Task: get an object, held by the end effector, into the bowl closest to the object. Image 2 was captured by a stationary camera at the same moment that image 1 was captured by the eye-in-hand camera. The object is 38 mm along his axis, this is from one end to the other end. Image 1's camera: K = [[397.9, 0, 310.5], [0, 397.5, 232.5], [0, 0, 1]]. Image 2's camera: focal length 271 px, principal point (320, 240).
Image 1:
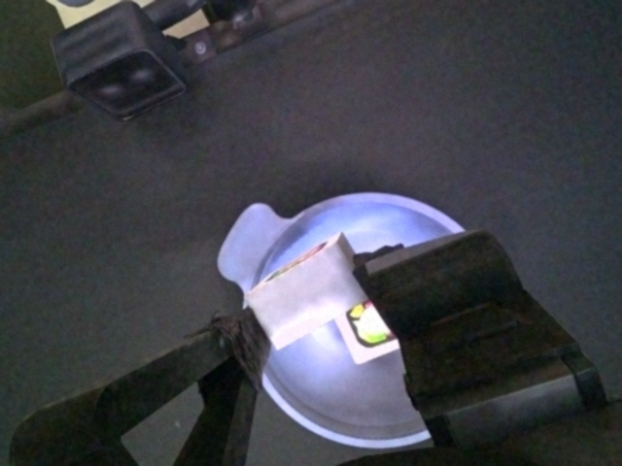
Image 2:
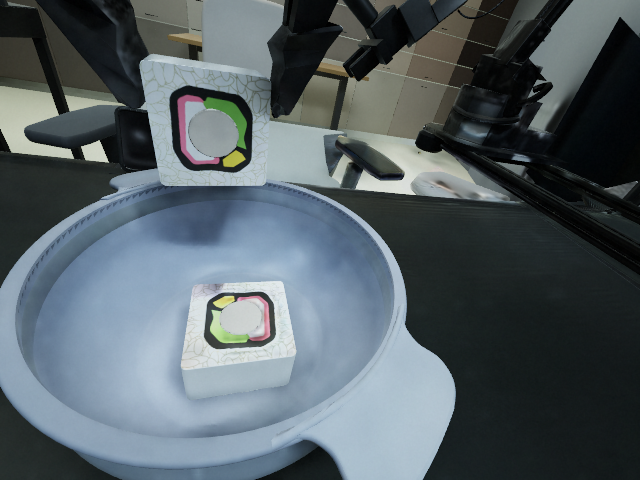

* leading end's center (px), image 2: (215, 174)
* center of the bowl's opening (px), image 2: (240, 249)
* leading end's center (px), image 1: (317, 274)
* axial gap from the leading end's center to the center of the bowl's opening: 12.6 mm

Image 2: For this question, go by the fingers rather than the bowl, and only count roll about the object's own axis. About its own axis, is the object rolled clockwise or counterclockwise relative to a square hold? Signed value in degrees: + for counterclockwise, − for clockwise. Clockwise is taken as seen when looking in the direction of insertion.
+8
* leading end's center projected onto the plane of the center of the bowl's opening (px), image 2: (216, 201)
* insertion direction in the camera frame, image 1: [0.10, -0.12, 0.99]
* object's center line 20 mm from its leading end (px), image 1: (311, 285)
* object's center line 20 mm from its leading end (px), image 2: (212, 122)

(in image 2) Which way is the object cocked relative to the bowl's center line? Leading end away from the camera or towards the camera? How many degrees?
1° towards
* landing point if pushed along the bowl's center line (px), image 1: (320, 268)

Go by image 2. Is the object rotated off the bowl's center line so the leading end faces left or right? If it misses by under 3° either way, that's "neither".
neither
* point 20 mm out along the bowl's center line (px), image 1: (371, 342)

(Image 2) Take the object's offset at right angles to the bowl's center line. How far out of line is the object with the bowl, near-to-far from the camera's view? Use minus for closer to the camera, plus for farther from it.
+33.2 mm
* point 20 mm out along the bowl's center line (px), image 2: (241, 199)
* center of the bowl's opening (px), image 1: (369, 325)
